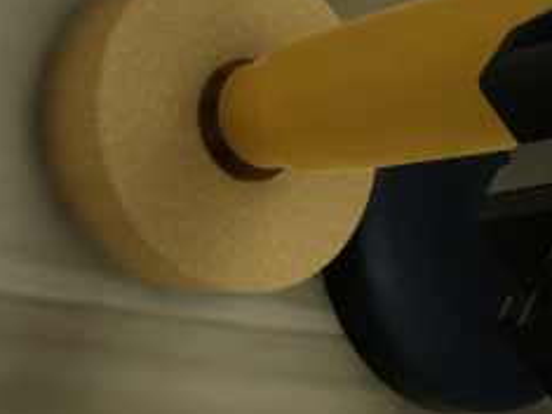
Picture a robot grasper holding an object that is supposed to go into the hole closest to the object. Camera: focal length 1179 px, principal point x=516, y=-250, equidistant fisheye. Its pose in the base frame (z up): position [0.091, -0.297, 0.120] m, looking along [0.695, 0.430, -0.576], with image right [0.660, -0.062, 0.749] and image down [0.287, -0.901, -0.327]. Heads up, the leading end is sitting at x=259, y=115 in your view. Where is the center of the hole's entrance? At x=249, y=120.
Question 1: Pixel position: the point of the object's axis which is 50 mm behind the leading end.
x=411, y=83
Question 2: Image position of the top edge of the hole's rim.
x=238, y=58
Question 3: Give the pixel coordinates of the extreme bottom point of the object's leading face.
x=270, y=167
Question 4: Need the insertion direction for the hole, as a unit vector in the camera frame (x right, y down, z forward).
[-0.75, 0.33, 0.58]
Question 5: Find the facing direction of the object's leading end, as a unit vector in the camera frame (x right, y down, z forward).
[-0.75, 0.34, 0.57]
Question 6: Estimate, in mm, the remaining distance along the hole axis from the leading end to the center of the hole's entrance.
1.9 mm
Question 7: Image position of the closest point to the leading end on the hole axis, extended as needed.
x=254, y=119
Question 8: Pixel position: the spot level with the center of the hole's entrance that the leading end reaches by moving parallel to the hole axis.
x=254, y=116
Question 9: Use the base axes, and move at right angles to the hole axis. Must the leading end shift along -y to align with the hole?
yes
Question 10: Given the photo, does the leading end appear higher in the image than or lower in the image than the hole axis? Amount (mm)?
higher, 0.5 mm
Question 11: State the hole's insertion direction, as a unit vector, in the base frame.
[0.00, 0.00, -1.00]
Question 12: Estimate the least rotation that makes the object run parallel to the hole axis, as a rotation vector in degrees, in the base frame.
[1, 0, 0]
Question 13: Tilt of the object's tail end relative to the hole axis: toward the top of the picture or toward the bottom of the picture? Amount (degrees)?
up, 1 degree
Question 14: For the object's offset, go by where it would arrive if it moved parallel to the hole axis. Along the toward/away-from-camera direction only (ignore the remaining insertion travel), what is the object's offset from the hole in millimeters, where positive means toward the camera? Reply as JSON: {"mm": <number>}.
{"mm": -1.6}
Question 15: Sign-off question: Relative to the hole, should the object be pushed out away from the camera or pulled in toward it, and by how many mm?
In toward the camera, 1.6 mm
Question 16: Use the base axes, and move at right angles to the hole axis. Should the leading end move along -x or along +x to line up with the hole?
-x
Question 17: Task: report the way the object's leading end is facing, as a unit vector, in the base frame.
[0.00, -0.02, -1.00]
